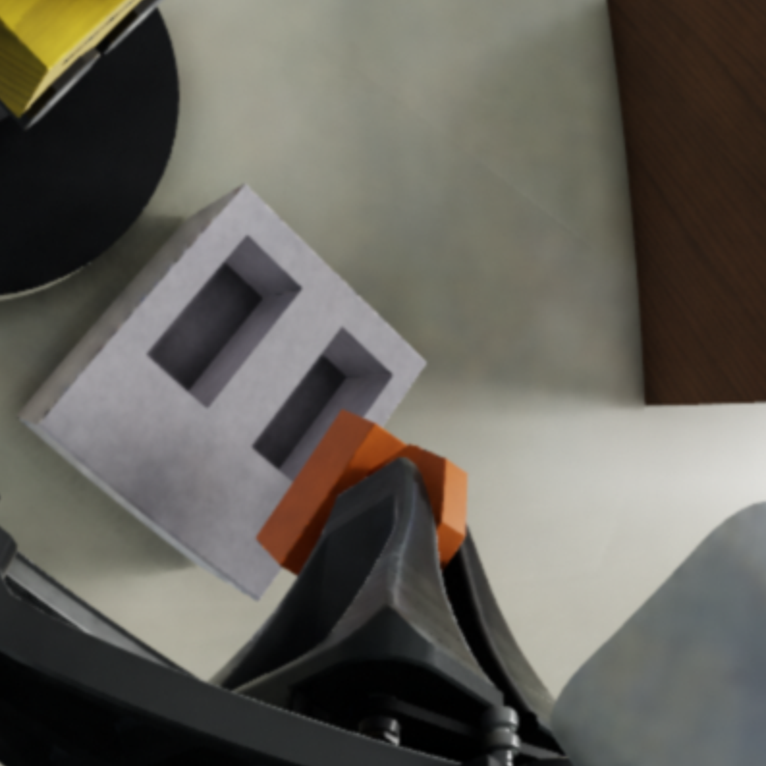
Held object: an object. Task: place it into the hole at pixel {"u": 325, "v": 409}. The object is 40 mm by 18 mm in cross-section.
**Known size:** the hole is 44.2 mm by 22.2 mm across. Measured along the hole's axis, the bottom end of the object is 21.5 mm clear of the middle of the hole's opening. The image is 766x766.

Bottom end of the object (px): (325,490)
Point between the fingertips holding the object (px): (397,501)
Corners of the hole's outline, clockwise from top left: (342,326), (393,375), (308,495), (251,446)
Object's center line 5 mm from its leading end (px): (332,495)
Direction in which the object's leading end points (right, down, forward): [-0.40, 0.03, 0.92]
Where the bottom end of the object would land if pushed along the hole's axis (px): (291,482)
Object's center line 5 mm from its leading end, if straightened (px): (334,493)
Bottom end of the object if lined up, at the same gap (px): (361,411)

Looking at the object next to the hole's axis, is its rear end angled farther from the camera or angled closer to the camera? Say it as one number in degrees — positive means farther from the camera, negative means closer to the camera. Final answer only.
-5

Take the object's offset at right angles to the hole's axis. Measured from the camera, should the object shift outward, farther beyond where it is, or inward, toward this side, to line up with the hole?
Outward

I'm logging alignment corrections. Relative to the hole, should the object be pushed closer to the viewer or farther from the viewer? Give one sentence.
It should be pushed farther from the viewer.

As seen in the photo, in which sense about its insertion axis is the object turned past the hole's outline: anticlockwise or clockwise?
anticlockwise

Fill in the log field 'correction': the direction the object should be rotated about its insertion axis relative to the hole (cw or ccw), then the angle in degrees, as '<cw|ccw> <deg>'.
cw 7

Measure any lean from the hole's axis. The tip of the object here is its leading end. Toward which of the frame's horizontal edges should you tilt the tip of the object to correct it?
Toward the bottom edge
